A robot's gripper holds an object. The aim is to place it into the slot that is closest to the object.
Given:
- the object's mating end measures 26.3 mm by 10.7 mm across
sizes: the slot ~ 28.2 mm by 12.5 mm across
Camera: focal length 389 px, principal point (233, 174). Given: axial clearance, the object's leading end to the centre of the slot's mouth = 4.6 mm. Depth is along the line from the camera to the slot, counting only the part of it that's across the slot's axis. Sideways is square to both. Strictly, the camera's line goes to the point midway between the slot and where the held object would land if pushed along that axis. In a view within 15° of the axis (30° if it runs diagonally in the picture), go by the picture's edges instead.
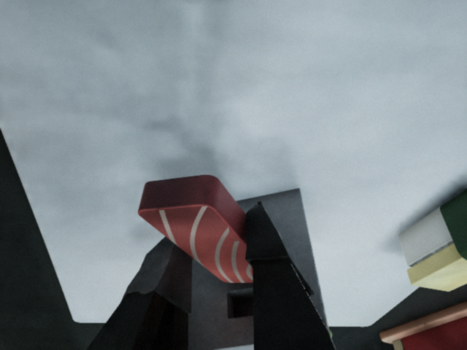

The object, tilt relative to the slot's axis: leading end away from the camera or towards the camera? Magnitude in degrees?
3 deg away
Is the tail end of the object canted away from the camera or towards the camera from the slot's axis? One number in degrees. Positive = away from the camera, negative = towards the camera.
-3
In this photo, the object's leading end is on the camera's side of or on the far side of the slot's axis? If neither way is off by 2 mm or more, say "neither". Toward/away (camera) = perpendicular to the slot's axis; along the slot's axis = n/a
Far side
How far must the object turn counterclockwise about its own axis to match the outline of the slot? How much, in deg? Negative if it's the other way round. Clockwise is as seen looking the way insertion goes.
11
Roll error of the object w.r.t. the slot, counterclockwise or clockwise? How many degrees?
11 deg clockwise
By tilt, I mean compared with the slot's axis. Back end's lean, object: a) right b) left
b
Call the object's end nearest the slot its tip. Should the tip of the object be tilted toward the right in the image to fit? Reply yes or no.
no
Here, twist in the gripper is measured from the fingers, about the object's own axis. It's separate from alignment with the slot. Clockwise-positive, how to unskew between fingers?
-10°
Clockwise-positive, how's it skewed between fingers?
+10°
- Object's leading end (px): (252, 271)
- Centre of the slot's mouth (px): (257, 300)
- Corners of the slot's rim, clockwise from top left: (226, 291), (287, 281), (291, 309), (227, 319)
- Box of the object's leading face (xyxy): [225, 259, 279, 283]
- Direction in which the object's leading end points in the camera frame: [0.36, 0.51, 0.78]
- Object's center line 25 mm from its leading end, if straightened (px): (238, 245)
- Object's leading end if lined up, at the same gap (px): (255, 296)
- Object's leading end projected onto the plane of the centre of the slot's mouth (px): (254, 275)
